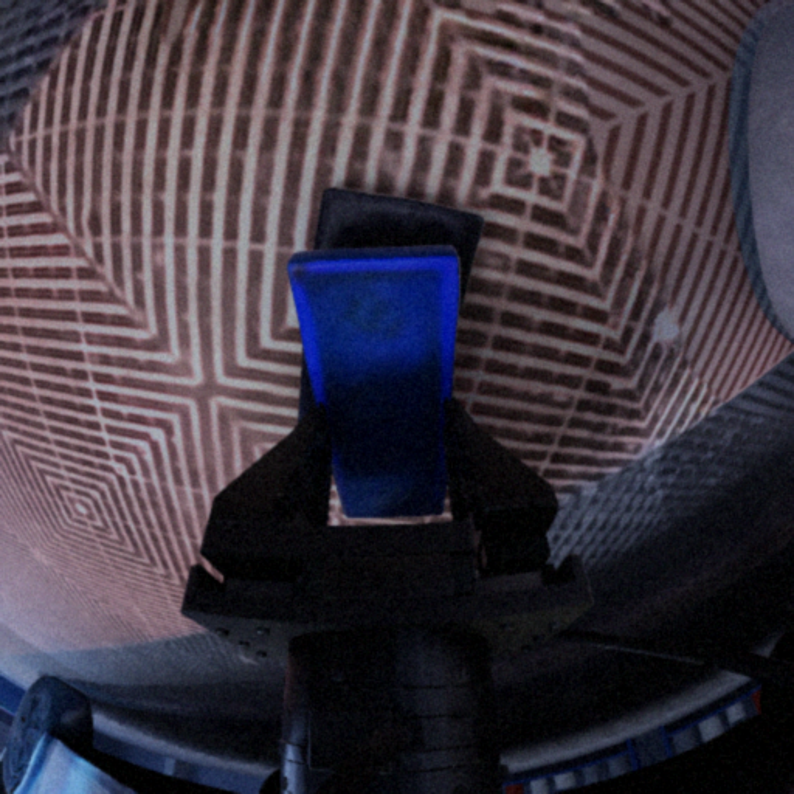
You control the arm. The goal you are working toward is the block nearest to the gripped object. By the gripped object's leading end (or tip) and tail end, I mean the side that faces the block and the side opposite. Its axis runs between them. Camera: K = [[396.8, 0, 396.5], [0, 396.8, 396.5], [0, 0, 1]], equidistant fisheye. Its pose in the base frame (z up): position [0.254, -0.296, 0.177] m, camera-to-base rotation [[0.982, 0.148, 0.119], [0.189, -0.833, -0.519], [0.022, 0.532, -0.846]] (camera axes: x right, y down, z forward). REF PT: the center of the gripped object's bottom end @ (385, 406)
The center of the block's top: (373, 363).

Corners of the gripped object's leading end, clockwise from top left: (291, 251), (455, 241), (443, 498), (345, 502)
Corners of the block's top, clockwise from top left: (321, 187), (486, 218), (411, 487), (295, 471)
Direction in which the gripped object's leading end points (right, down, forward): [-0.02, -0.65, 0.76]
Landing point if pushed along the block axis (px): (385, 390)
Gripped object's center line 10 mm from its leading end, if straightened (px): (385, 419)
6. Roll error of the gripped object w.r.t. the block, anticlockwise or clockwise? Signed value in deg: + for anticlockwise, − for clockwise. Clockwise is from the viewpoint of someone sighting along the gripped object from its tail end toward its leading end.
14
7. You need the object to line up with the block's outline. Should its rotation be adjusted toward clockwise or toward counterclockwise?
It should be adjusted toward clockwise.
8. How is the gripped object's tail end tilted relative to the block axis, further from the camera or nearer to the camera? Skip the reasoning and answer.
Further
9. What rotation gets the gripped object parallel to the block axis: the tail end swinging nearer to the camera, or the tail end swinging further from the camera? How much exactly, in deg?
9 degrees nearer
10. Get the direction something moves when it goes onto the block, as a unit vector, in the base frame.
[0.00, 0.00, -1.00]
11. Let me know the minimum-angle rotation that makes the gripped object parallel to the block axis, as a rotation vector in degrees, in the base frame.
[-8, -1, 0]
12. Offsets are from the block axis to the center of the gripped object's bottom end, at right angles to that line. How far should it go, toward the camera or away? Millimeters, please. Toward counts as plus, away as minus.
+13.8 mm
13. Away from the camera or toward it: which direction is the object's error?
Away from the camera.
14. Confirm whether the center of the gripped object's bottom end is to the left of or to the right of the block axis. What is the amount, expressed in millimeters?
5.9 mm right
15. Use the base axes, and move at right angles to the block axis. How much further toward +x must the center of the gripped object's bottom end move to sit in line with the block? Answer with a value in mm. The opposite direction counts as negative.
-7.8
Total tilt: 9 degrees
